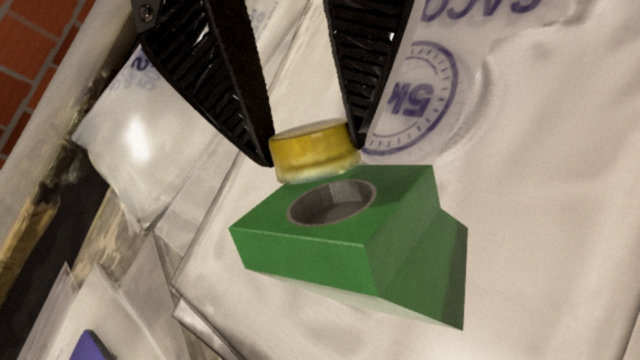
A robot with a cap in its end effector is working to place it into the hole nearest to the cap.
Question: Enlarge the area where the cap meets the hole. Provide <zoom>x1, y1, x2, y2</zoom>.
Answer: <zoom>240, 100, 400, 260</zoom>
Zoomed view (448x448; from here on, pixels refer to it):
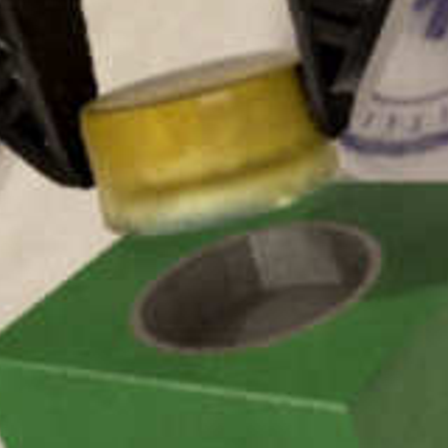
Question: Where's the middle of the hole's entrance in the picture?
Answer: (254, 283)
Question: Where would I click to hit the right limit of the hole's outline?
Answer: (369, 248)
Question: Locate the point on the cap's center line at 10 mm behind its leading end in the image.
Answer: (202, 110)
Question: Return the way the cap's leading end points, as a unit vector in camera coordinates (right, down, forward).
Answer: [0.24, 0.94, 0.24]
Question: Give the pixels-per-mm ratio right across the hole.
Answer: 8.3
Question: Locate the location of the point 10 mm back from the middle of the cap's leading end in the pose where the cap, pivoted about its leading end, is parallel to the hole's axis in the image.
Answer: (199, 114)
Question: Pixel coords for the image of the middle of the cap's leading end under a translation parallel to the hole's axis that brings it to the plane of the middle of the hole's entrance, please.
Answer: (253, 290)
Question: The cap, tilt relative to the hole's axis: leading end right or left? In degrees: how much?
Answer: 3° left
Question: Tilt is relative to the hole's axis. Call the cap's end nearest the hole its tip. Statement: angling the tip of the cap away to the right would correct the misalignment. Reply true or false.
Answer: true
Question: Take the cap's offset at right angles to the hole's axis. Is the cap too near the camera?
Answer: Yes
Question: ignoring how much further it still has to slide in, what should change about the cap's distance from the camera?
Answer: make it farther
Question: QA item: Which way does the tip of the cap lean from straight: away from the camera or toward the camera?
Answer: The tip leans 8° toward the camera.
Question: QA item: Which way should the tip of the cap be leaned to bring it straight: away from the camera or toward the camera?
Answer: The tip should be leaned 8° away from the camera.
